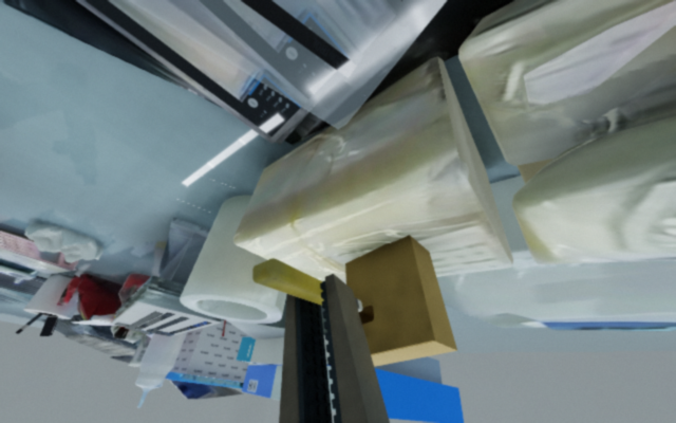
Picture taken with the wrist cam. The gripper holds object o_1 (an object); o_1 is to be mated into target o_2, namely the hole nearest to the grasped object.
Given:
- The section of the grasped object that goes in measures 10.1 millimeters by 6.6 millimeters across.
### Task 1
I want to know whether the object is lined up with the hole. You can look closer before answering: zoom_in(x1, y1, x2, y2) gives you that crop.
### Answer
zoom_in(280, 250, 390, 360)
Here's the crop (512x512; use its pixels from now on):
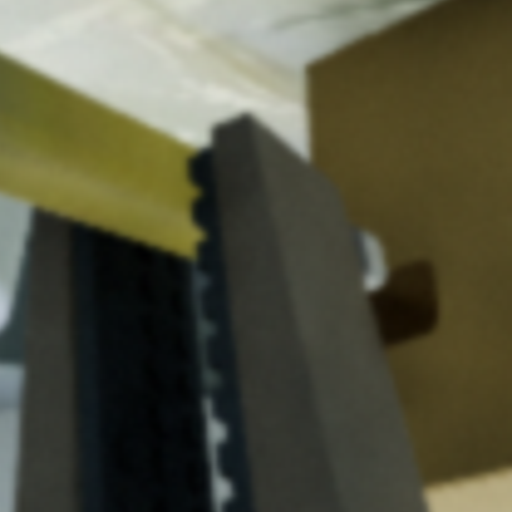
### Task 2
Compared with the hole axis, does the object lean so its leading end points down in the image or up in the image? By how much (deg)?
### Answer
0°
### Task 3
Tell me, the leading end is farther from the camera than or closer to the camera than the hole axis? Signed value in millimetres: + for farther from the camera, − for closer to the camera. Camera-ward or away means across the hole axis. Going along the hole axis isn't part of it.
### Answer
-0.3
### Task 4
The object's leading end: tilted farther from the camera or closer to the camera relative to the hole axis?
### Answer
Farther
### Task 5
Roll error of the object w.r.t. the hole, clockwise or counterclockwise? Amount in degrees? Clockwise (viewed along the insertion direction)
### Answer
Counterclockwise, 5°
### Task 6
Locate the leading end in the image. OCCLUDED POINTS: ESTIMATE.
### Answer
(352, 271)
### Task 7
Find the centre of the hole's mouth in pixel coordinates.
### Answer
(396, 305)
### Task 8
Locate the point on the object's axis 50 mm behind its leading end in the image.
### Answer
(149, 187)
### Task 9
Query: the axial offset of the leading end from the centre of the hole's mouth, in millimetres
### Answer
10.4 mm
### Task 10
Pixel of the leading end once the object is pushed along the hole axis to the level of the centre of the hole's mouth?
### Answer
(402, 292)
